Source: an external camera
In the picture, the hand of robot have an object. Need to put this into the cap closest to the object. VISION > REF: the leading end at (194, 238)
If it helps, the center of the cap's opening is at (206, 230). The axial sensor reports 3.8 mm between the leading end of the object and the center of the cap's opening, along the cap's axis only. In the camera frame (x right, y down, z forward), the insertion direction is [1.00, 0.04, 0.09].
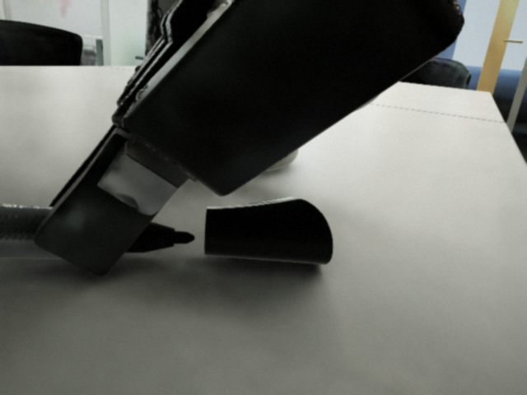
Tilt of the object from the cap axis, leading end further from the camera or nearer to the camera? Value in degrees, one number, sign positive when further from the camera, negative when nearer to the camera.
12.7
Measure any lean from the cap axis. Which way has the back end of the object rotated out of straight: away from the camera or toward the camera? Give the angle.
Toward the camera, 12.7°
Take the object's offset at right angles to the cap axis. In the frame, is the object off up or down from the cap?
down
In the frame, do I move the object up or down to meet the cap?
up
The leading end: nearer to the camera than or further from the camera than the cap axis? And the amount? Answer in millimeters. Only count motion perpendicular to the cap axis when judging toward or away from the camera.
Unclear from this view: somewhere between 14.0 mm nearer and 12.0 mm further. A closer look or another angle would help.
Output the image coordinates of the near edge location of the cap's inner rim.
(205, 230)
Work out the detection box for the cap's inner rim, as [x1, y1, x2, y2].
[204, 209, 207, 252]
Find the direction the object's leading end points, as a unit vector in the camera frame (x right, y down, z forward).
[0.95, 0.07, 0.31]
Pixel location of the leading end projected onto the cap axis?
(194, 230)
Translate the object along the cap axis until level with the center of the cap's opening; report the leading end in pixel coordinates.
(206, 238)
